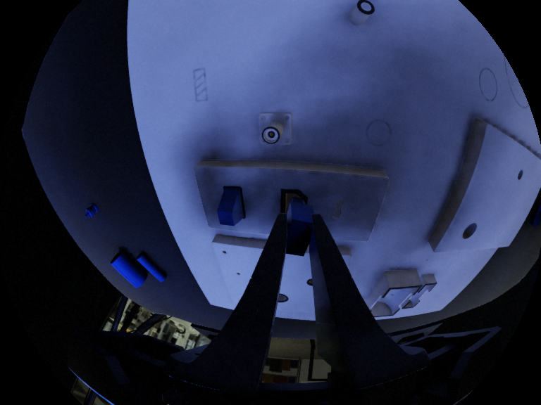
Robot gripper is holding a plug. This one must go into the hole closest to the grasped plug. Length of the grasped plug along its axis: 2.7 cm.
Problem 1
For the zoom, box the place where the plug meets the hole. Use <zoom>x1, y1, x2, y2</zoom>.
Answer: <zoom>230, 180, 330, 280</zoom>
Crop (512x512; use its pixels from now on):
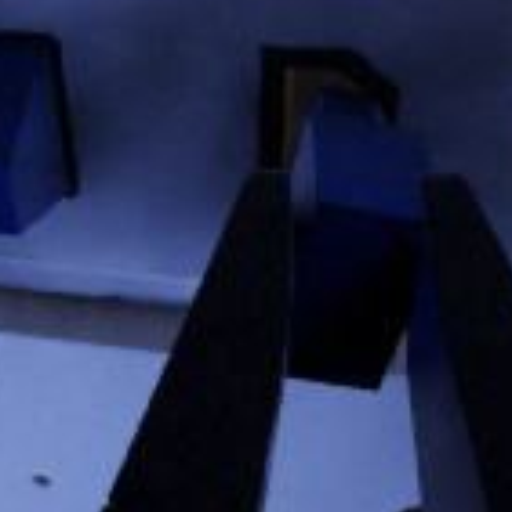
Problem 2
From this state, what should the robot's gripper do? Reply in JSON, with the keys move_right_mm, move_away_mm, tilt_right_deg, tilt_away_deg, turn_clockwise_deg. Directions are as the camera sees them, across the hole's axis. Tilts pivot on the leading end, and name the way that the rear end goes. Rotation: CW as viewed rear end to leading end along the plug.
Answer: {"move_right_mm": -1.5, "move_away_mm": -0.1, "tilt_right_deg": -6, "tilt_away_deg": 5, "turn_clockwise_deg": 0}
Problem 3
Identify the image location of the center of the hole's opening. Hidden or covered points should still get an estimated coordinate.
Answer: (323, 138)
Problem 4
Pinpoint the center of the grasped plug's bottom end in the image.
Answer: (334, 154)
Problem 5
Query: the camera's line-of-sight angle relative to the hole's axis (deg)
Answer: 35°
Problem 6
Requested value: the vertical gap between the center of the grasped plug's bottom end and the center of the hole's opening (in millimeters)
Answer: 2.7 mm
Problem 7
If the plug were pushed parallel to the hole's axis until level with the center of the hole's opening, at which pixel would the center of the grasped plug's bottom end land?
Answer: (335, 140)
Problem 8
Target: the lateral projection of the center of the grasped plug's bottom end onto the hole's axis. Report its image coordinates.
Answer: (321, 151)
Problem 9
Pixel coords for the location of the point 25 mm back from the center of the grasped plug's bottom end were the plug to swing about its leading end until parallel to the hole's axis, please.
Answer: (317, 308)
